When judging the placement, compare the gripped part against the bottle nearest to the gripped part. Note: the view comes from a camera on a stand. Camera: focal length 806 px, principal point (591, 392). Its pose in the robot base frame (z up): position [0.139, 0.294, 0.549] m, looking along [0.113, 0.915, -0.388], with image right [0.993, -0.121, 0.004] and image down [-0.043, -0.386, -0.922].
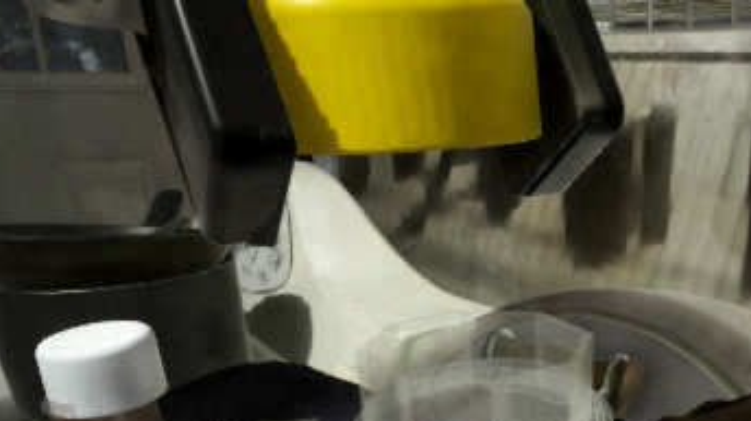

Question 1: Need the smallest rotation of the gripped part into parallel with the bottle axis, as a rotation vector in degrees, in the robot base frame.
[2, 2, 0]
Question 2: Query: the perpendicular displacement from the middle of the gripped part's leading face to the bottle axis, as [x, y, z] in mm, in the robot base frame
[9.0, -4.7, 0.0]
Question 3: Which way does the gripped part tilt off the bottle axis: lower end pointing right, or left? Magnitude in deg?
2° right
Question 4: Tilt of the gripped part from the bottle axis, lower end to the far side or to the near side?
near side
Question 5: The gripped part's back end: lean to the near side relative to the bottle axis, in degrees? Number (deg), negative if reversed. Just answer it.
-3
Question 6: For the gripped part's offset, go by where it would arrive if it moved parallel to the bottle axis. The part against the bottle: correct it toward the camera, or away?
toward the camera
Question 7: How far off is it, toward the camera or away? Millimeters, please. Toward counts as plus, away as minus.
-5.3 mm
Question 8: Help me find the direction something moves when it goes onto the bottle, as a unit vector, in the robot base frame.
[0.00, 0.00, -1.00]
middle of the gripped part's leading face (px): (394, 144)
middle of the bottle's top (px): (478, 341)
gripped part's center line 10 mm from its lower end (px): (383, 55)
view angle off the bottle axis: 71°
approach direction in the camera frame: [0.00, 0.92, 0.39]
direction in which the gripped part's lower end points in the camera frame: [0.04, 0.93, 0.35]
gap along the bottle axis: 24.2 mm
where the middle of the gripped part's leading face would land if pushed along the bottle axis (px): (410, 332)
